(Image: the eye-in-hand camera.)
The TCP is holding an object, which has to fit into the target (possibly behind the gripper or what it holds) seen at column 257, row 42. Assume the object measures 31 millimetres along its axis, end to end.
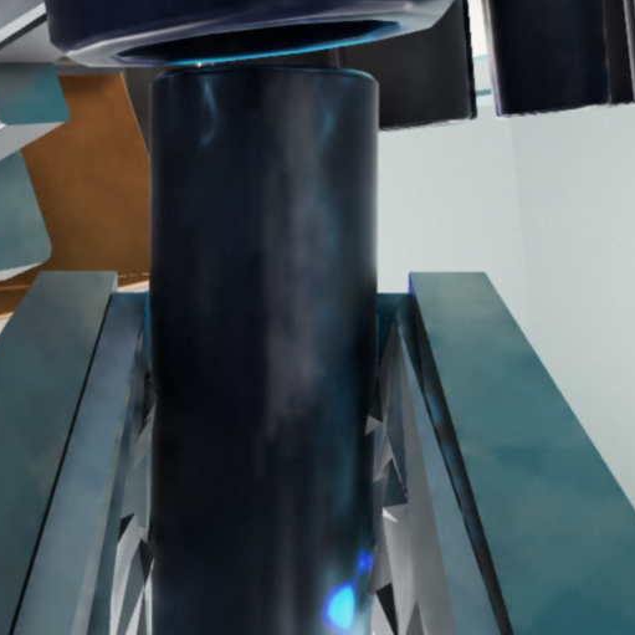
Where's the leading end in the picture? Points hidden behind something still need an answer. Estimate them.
(264, 76)
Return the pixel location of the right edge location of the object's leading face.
(379, 76)
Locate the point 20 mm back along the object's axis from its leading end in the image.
(263, 437)
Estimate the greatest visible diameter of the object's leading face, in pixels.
229
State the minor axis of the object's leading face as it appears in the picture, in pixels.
24
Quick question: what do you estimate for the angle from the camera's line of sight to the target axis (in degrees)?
85
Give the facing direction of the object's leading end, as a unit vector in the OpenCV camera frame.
[0.00, -1.00, -0.03]
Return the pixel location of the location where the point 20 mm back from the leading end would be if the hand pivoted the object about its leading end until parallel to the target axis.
(304, 432)
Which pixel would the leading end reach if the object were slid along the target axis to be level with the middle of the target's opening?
(262, 56)
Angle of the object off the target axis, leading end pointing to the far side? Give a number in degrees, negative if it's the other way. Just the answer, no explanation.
+3
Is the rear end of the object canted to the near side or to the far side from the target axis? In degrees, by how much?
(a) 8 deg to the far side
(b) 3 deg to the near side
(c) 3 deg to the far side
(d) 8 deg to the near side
b
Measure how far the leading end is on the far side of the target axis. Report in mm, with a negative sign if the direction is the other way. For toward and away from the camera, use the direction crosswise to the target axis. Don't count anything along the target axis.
+8.6
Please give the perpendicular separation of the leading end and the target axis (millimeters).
8.6
